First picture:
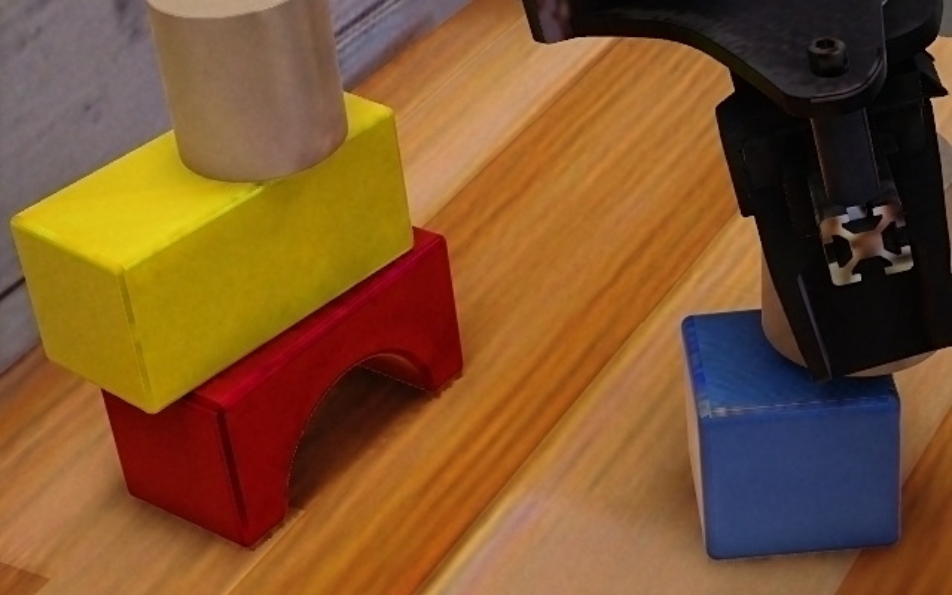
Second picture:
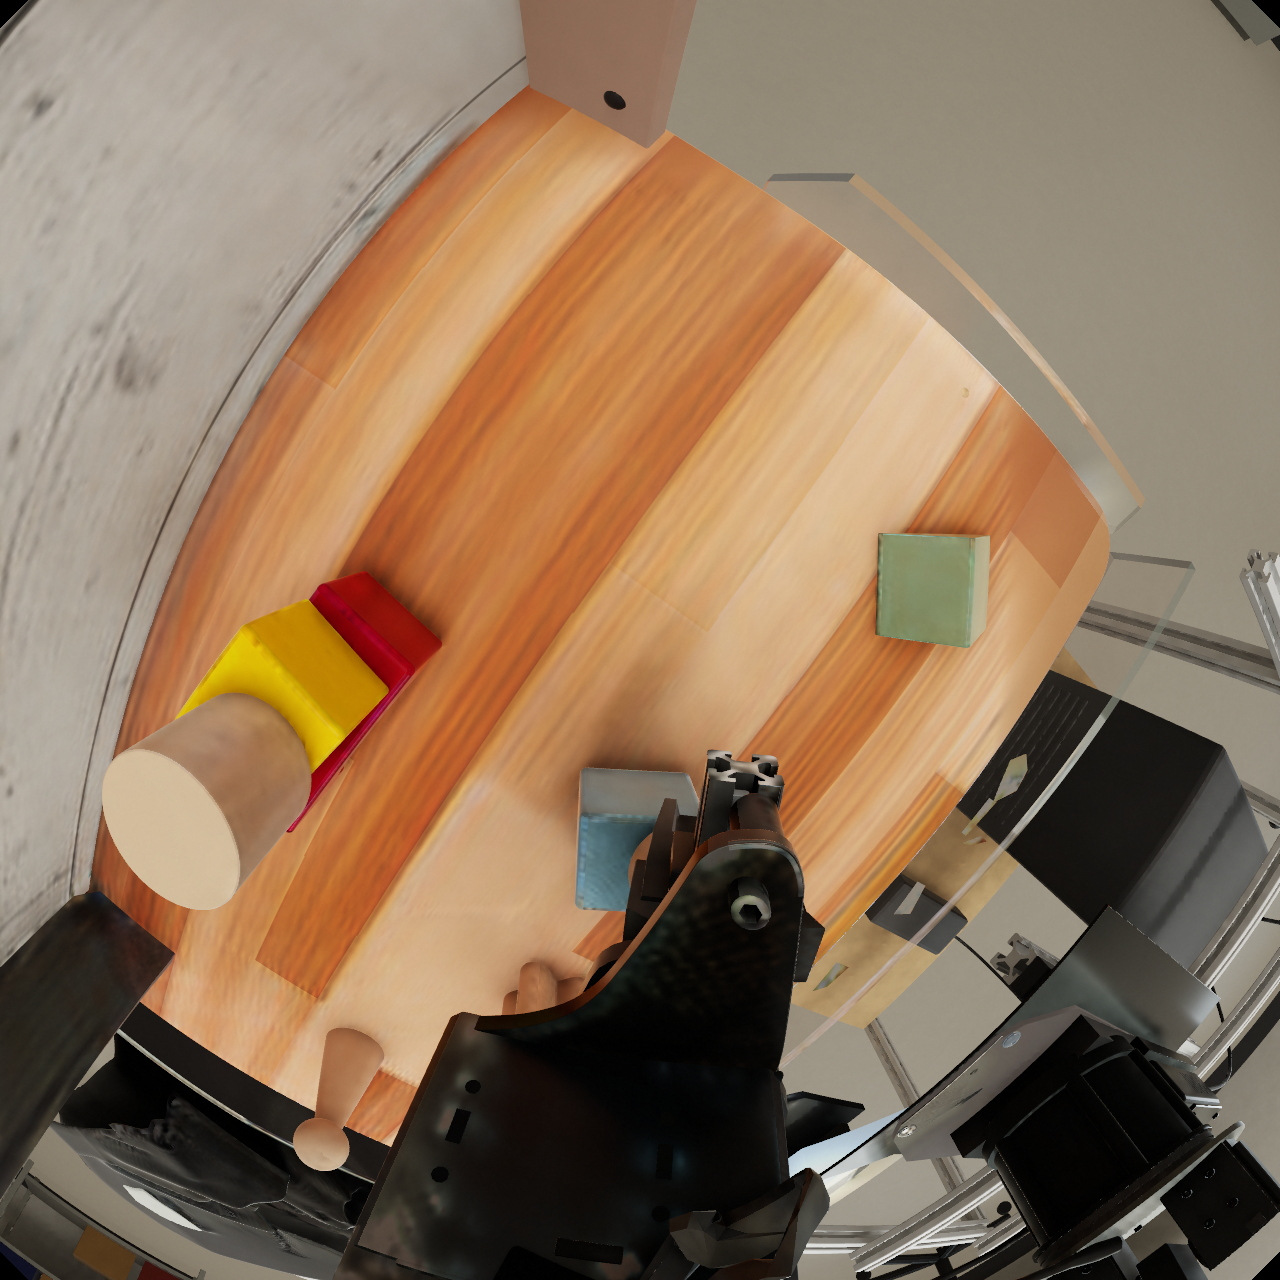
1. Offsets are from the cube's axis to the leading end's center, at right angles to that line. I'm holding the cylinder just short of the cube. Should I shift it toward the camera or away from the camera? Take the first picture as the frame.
I should shift it toward the camera.

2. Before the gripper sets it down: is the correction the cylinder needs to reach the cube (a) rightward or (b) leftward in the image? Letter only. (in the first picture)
b

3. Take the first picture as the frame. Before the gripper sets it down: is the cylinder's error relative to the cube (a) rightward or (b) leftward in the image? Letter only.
a

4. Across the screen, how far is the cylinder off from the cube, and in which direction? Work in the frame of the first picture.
10.7 mm to the right

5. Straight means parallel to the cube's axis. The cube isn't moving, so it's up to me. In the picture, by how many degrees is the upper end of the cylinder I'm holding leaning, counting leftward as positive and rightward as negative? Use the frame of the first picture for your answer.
-2°

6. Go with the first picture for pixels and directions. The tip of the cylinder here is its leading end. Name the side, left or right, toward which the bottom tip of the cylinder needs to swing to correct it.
right
